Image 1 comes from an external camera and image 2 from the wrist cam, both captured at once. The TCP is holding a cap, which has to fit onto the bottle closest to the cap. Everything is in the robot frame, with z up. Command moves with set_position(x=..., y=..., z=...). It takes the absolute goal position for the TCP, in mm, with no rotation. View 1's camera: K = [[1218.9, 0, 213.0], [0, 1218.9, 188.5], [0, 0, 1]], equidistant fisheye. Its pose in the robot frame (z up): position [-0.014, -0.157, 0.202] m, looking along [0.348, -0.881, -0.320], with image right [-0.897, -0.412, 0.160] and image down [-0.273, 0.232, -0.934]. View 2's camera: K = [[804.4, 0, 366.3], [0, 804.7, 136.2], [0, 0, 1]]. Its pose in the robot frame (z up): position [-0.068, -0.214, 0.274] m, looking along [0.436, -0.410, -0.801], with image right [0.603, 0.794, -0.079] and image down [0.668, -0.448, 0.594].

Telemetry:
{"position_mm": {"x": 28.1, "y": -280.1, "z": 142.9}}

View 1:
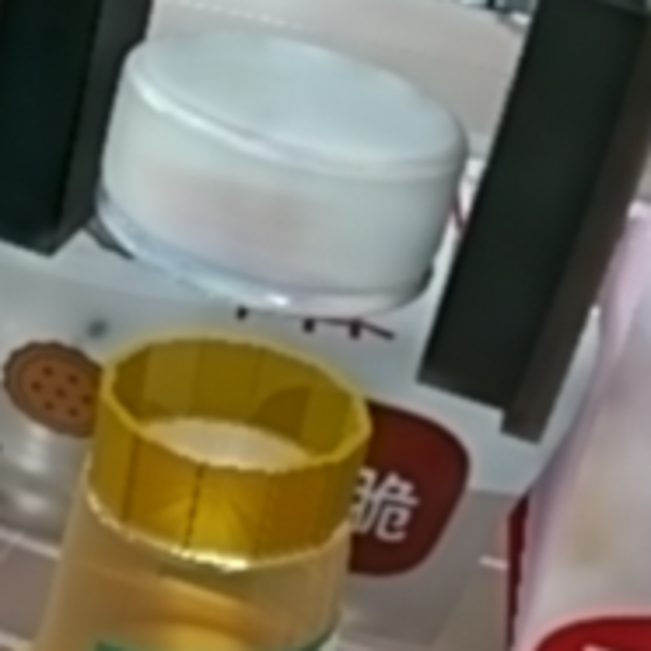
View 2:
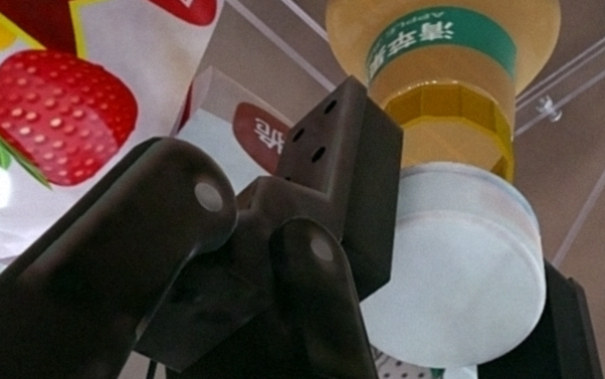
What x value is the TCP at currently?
28.1 mm

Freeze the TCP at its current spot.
set_position(x=28.1, y=-280.1, z=142.9)

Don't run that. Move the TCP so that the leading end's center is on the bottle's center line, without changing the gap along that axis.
set_position(x=28.1, y=-280.6, z=142.9)
